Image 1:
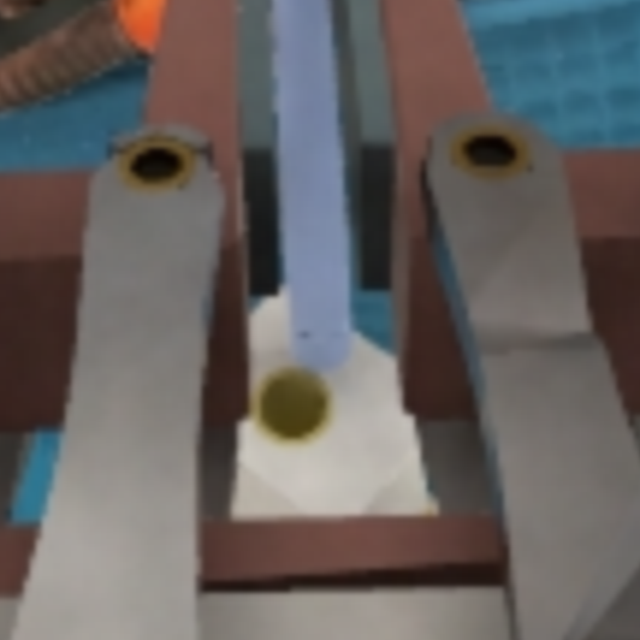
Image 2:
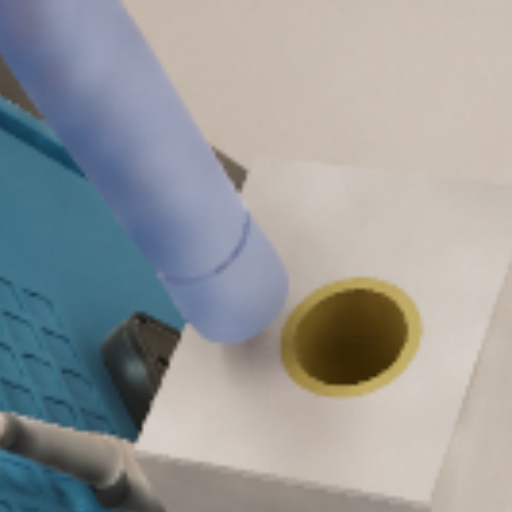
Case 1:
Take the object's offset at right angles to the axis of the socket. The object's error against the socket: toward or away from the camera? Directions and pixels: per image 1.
Away
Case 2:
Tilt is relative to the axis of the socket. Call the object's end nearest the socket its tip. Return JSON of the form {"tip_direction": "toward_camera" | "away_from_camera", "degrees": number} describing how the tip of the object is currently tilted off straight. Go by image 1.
{"tip_direction": "toward_camera", "degrees": 8}
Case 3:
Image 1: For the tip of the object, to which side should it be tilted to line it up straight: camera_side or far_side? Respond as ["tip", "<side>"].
["tip", "far_side"]
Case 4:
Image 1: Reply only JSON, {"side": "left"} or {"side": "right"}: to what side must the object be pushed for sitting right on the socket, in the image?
{"side": "left"}
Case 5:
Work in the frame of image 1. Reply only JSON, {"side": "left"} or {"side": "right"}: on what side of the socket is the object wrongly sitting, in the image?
{"side": "right"}
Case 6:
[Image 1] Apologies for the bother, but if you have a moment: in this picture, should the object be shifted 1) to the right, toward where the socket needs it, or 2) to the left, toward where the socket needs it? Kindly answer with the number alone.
2
